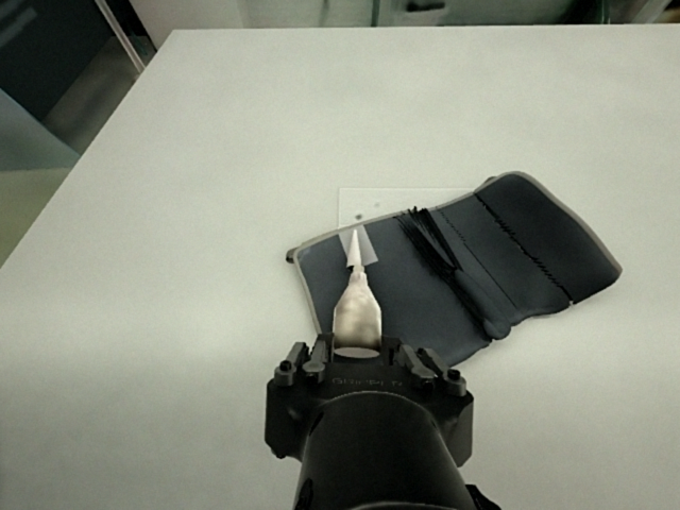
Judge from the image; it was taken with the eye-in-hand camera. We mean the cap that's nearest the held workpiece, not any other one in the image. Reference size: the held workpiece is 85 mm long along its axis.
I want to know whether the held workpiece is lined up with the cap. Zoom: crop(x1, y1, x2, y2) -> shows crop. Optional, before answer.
crop(300, 230, 410, 340)
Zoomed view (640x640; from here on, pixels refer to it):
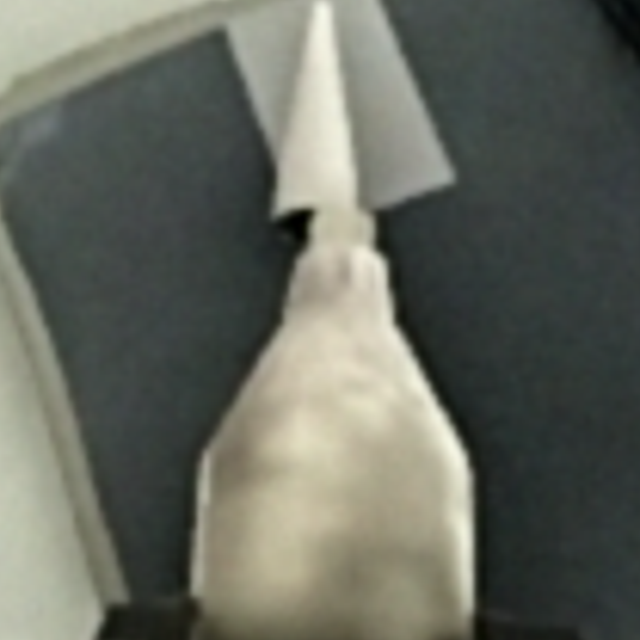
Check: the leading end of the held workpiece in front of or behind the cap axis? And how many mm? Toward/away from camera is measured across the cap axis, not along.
Hard to tell from this view: probably between 10.0 mm in front and 1.0 mm behind. A closer look or another angle would help.
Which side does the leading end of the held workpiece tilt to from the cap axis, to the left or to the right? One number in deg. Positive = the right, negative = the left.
0.4
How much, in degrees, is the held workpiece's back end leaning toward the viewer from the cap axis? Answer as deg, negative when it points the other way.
3.6
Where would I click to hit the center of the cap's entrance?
(314, 227)
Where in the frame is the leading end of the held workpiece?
(341, 222)
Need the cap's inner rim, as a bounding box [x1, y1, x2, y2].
[279, 210, 350, 243]
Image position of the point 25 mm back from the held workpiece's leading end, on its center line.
(338, 346)
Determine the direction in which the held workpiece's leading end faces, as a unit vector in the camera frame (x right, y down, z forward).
[0.07, -0.83, 0.56]
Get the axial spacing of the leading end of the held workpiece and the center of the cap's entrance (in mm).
1.6
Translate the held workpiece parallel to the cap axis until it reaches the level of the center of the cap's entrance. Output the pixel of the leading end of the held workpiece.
(341, 214)
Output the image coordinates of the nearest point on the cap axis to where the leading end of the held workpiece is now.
(314, 234)
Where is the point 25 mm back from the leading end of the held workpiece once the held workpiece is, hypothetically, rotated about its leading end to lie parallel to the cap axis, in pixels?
(339, 350)
